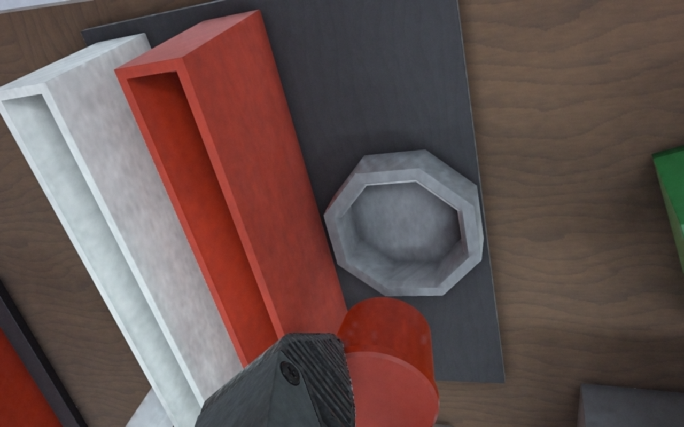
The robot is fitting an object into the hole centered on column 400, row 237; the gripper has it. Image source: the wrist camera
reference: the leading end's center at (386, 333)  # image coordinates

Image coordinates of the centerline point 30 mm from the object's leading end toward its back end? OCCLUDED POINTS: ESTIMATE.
(374, 394)
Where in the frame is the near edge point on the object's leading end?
(396, 298)
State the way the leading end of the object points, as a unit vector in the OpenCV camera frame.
[0.19, -0.46, 0.87]
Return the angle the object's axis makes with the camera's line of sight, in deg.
40 degrees
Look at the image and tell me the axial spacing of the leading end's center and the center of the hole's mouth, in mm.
18.1 mm
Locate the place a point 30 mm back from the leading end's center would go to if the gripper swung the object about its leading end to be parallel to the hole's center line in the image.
(367, 398)
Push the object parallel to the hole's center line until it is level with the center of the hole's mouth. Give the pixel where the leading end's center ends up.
(395, 300)
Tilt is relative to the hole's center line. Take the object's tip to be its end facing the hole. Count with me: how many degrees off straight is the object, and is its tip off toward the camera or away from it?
6 degrees, away from the camera.
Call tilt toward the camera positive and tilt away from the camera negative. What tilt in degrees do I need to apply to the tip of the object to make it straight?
+6°
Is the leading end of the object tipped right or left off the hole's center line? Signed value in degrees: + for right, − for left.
-4
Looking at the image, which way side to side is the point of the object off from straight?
Left
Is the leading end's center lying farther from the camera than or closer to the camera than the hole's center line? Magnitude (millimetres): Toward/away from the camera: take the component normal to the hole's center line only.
Farther, 29.4 mm
